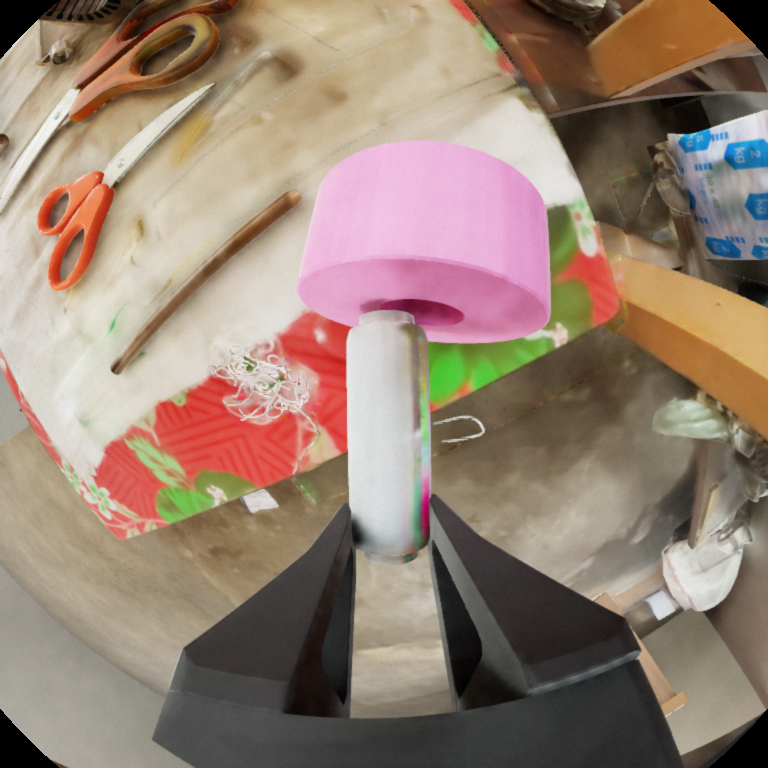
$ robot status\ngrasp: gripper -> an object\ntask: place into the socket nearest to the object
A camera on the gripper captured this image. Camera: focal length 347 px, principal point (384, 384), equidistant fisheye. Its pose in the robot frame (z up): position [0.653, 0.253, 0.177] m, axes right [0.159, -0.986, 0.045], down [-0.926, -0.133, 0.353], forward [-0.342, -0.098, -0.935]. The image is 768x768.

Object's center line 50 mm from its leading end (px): (390, 475)
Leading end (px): (386, 318)
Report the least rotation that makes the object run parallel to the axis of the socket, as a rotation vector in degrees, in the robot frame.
[-3, -2, -7]
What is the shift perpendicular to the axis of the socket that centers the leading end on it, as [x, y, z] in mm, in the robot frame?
[0.9, -10.9, 1.9]
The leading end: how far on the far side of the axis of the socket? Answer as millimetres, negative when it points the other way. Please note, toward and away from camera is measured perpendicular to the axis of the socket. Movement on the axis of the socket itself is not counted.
+1
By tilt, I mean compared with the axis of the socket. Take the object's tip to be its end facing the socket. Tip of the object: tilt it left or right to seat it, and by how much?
Right by 8°
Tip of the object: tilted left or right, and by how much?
Left by 8°
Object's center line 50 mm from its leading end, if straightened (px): (366, 473)
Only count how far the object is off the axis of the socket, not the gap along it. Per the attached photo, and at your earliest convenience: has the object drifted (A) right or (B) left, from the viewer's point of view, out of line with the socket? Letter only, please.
B
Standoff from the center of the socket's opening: 3 mm
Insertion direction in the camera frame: [0.13, -0.99, 0.08]
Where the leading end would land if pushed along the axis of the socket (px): (387, 310)
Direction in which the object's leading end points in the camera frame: [-0.02, -1.00, 0.10]
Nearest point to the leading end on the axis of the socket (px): (421, 321)
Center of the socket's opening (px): (421, 313)
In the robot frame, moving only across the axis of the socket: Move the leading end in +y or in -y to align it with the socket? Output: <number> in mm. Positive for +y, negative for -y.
-11
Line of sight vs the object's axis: 74°
